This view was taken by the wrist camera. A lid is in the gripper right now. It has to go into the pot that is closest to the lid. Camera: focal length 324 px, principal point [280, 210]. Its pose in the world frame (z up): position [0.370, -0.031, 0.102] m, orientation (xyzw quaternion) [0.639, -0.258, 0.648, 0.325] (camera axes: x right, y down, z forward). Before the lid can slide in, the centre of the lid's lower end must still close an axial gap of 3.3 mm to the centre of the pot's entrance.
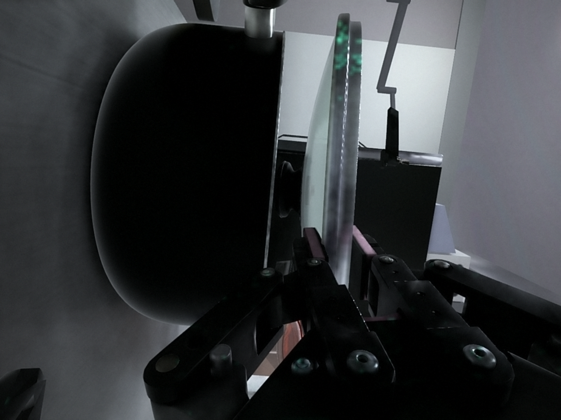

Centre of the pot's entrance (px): [270, 186]
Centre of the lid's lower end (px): [274, 189]
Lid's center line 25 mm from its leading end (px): [304, 190]
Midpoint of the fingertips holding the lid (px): [327, 243]
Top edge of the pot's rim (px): [281, 48]
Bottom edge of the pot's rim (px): [259, 317]
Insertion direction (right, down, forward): [-1.00, -0.08, -0.05]
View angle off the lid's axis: 79°
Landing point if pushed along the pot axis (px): [270, 189]
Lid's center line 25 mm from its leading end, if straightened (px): [304, 191]
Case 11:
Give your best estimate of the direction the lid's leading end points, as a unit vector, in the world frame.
[0.13, -0.17, -0.98]
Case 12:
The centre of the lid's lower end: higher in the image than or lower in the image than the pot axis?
Lower
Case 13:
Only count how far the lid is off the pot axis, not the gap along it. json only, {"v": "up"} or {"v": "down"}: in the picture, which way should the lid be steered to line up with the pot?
{"v": "up"}
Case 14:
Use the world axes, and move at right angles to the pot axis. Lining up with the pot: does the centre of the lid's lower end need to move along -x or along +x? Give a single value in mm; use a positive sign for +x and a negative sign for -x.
14.1
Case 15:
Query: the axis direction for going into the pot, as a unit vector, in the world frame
[0.00, 0.00, -1.00]
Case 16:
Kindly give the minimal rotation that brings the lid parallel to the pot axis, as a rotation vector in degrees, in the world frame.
[10, 7, 0]
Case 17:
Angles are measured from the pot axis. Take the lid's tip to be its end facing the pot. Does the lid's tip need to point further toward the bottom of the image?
No
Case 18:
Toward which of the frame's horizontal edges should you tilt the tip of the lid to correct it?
Toward the top edge
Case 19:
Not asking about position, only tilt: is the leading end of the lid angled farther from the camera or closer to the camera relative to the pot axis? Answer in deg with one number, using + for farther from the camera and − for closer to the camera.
12
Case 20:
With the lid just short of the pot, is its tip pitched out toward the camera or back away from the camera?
Back away from the camera
